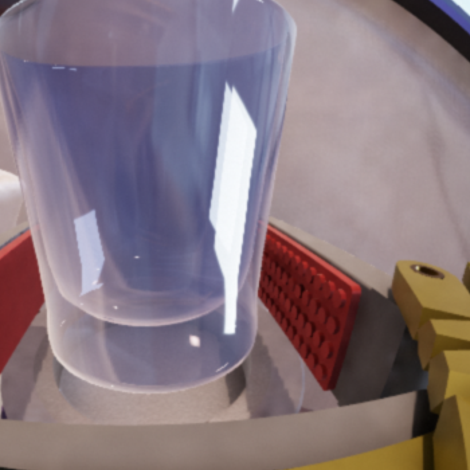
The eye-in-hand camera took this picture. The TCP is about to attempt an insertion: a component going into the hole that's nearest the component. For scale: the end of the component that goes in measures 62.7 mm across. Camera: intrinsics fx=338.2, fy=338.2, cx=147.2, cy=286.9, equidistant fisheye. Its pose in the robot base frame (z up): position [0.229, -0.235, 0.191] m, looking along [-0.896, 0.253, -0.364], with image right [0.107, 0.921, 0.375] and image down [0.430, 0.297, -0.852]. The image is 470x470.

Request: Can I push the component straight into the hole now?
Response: No. Tilt the component's back end 7° toward the camera, pivoting on its leading end. Shift the component 0.12 cm toward the camera. Then push it straight in.

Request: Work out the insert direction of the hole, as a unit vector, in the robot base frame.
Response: [-0.10, 0.41, -0.91]

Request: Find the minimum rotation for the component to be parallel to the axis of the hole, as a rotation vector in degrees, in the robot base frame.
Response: [1, 6, 3]

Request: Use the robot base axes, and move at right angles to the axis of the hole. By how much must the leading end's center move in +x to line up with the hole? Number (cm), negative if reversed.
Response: 0.12

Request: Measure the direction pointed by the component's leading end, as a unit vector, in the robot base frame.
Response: [0.02, 0.40, -0.91]
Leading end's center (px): (152, 328)
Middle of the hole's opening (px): (151, 350)
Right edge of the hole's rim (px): (248, 346)
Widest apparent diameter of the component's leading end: 202 px
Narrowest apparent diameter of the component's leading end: 111 px
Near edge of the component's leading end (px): (154, 398)
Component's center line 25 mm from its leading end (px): (149, 251)
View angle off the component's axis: 58°
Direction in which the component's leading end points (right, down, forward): [0.03, 0.91, 0.42]
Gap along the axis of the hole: 0.81 cm
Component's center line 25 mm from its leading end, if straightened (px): (150, 255)
